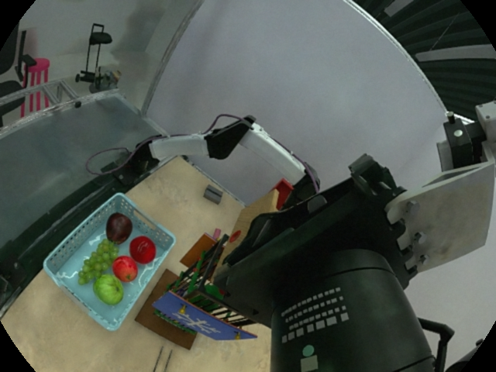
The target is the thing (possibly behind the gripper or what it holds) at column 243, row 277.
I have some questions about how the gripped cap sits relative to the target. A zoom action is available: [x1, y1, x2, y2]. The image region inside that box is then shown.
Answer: [110, 162, 320, 372]
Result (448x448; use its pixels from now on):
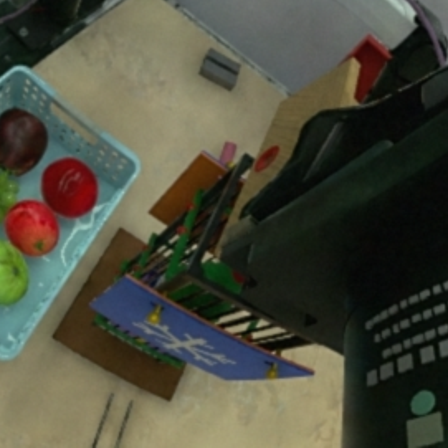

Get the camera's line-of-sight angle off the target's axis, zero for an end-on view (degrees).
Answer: 38.7

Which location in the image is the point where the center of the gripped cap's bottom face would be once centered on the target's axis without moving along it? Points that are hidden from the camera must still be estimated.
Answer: (322, 225)

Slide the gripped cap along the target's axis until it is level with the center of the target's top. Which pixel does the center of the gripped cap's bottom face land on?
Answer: (283, 245)

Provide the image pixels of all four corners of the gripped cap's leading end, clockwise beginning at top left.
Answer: (280, 102), (384, 203), (364, 348), (213, 254)

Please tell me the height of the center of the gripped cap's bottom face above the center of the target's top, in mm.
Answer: 37.7

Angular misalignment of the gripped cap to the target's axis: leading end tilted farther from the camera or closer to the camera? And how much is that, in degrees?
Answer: 7.3° closer

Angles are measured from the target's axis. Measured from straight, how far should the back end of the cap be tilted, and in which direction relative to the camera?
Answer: 7.3°, toward the camera

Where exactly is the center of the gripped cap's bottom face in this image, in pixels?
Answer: (321, 225)
